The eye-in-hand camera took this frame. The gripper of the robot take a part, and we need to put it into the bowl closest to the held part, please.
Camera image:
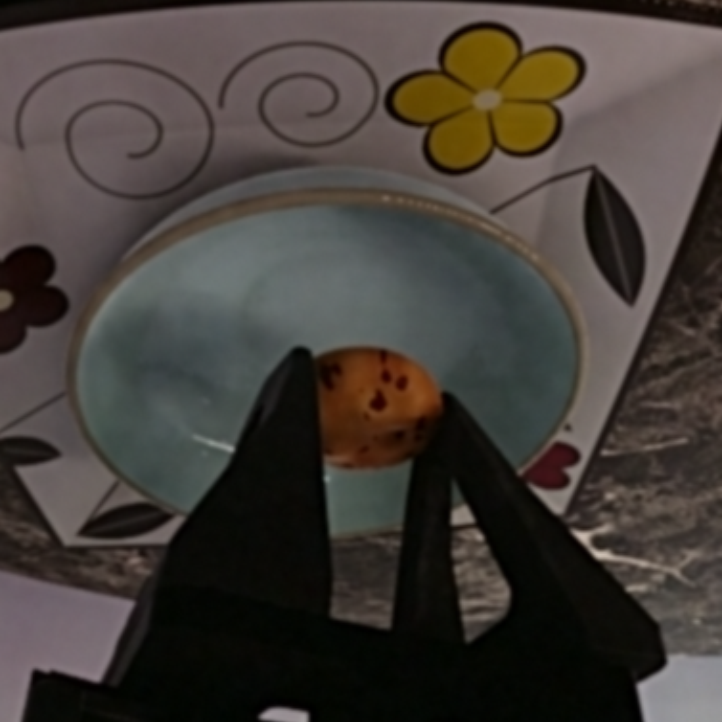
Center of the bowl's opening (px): [330, 415]
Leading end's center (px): [361, 401]
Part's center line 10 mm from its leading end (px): [361, 434]
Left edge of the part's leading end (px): [283, 402]
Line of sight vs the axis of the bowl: 52°
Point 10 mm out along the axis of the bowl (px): [333, 450]
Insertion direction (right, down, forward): [-0.14, -0.74, 0.66]
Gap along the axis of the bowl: 2.2 mm
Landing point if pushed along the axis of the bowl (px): [360, 393]
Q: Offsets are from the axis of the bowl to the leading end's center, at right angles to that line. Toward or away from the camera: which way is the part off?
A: Toward the camera
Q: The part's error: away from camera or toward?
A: Toward the camera.
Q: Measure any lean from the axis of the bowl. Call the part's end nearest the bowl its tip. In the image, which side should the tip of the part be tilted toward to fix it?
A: Left
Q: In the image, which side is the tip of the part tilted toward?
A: Right
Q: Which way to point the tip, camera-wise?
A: Toward the camera.
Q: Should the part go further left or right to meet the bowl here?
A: left
